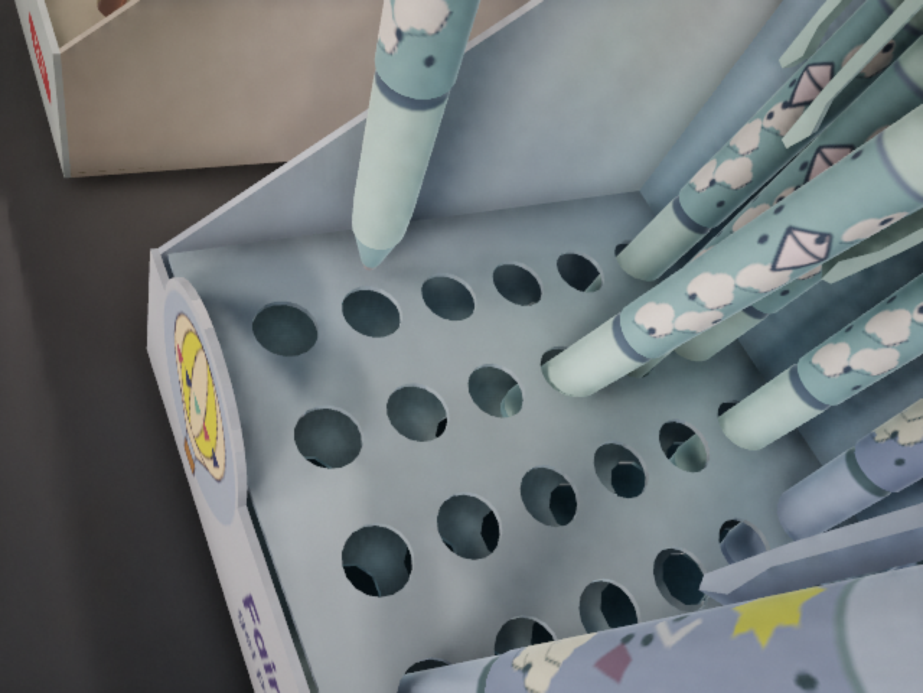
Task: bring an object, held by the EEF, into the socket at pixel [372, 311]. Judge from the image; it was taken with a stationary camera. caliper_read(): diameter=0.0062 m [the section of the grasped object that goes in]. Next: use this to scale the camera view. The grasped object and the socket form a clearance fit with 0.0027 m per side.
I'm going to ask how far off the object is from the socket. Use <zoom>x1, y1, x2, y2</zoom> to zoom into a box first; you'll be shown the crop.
<zoom>210, 100, 480, 370</zoom>
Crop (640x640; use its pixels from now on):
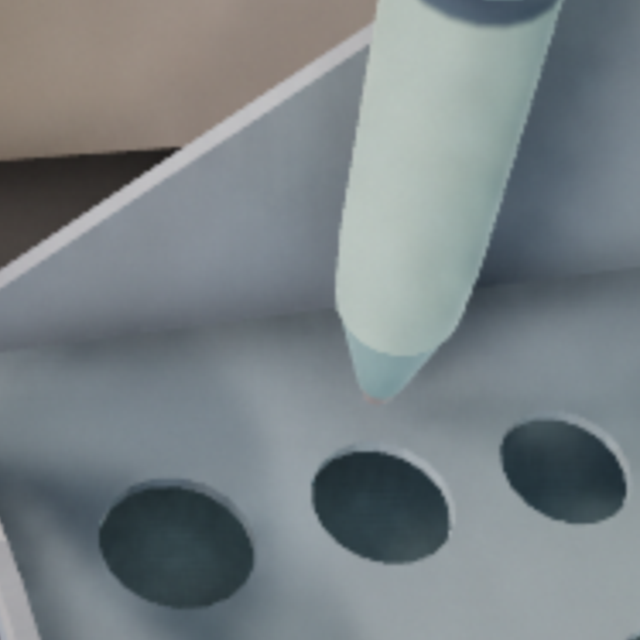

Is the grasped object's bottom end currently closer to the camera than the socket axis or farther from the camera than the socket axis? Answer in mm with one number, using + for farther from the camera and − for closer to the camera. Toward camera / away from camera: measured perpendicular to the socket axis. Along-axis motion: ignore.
7.5

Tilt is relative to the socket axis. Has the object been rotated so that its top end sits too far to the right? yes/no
no

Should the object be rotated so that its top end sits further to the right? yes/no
yes

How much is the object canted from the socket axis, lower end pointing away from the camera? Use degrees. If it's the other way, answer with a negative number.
11

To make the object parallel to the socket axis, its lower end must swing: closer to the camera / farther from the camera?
Closer

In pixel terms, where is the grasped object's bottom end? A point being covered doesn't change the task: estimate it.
[377, 393]

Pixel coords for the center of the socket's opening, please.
[383, 503]

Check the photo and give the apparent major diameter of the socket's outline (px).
147 px

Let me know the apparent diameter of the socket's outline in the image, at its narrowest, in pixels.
114 px

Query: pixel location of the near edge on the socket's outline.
[362, 558]

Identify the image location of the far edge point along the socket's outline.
[403, 450]

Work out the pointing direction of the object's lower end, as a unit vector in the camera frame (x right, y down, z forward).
[-0.22, 0.41, 0.89]

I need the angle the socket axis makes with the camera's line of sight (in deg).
38 degrees

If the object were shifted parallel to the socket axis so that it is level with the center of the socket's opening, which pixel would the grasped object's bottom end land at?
[367, 419]
